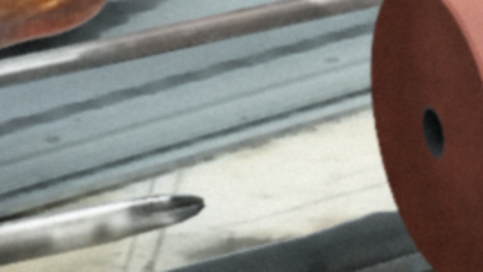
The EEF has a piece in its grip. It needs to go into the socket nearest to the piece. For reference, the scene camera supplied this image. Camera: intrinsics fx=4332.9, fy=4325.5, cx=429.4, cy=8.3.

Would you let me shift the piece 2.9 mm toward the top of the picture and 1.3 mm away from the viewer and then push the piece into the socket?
Not yet. Swing the piece's rear end 3° away from the viewer, pivoting on its leading end. Then make that move, and slide it straight in.

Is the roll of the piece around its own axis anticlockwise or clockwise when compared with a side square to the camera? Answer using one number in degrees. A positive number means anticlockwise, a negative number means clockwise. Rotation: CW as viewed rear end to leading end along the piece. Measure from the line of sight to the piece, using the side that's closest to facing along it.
-9

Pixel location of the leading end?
(204, 201)

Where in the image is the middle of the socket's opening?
(433, 132)

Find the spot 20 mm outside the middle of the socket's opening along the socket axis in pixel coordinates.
(290, 161)

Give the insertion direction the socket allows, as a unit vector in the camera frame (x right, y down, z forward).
[0.91, -0.17, 0.38]

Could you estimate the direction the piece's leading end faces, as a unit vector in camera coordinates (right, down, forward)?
[0.88, -0.17, 0.44]

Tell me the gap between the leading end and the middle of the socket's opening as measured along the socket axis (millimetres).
33.0 mm

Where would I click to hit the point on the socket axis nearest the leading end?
(196, 180)

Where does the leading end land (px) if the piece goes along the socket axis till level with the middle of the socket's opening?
(441, 153)

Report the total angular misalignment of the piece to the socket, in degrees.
3°
